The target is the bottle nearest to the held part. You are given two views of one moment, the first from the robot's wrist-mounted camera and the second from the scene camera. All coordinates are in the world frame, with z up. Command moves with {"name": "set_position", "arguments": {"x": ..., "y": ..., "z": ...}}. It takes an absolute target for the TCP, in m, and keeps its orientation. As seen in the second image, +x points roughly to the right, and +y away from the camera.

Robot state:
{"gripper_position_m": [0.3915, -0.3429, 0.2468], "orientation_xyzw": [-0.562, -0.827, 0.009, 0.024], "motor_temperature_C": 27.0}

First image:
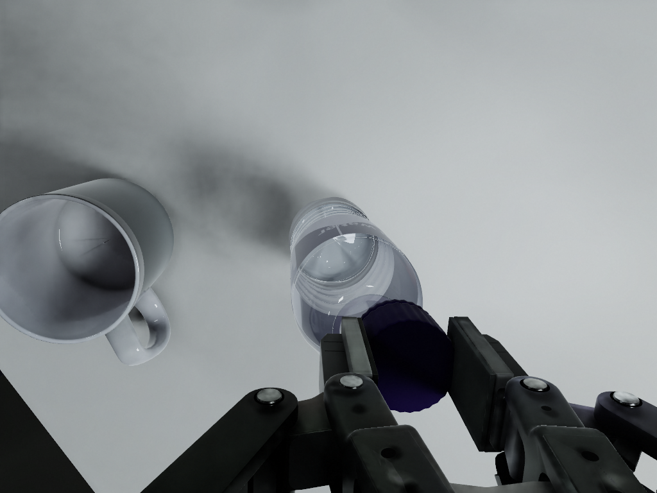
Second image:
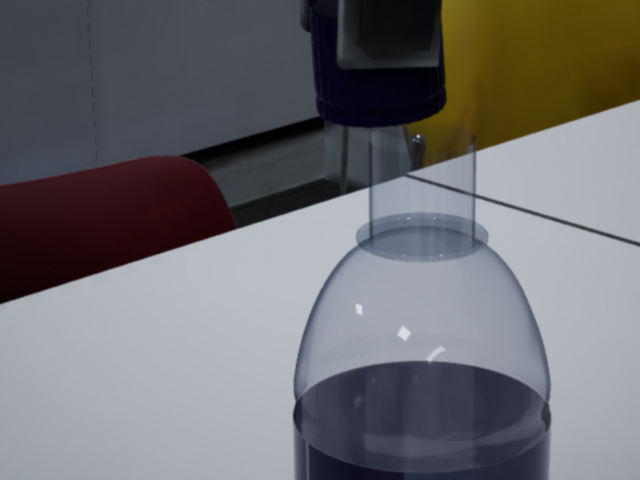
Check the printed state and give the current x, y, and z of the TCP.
[0.3915, -0.3429, 0.2468]
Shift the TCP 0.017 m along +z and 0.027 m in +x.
{"name": "set_position", "arguments": {"x": 0.4185, "y": -0.3429, "z": 0.2638}}
